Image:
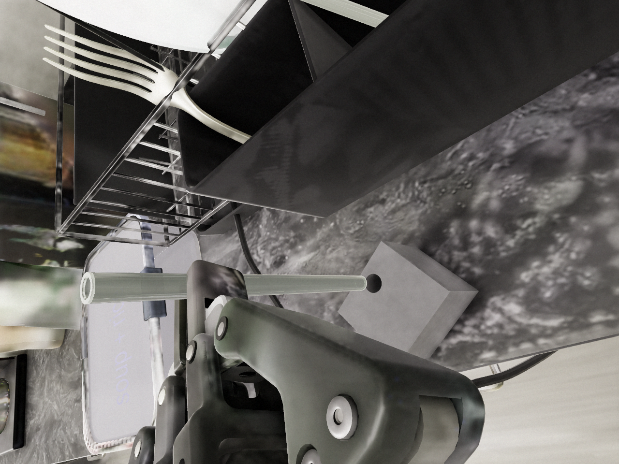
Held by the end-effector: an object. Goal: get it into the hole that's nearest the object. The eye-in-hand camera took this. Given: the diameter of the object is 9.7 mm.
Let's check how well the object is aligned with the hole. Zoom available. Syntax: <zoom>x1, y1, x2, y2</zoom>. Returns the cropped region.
<zoom>330, 230, 430, 330</zoom>
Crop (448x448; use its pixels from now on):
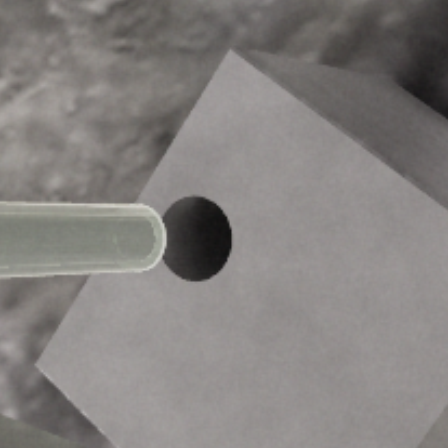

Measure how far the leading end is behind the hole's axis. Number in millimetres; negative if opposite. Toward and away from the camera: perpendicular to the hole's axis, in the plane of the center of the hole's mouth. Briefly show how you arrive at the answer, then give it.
Leading end at (137, 237), hole at (194, 238)
Gap along the axis ≈ 2.6 mm
Pushed straight in, it lands at (146, 237)
Its miss has a component of 47.8 px away from the viewer
Scale that way ≈ 5.94 px/mm
Offset = 47.8 / 5.94 = 8.0 mm
Final answer: 8.0

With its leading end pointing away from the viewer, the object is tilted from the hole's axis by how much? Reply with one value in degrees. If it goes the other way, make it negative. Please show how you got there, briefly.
If it were straight, the object would be seen about 33° from end-on
It's seen about 31° from end-on
Its rear end leans 33 - 31 = 2° toward the viewer, so its leading end points away from the viewer
Final answer: 2

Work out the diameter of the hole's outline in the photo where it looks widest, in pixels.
86 px

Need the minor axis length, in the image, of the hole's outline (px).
74 px

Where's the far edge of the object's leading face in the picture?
(108, 236)

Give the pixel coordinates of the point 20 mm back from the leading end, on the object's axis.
(59, 238)

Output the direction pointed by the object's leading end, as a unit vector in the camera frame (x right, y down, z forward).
[0.64, 0.10, 0.76]
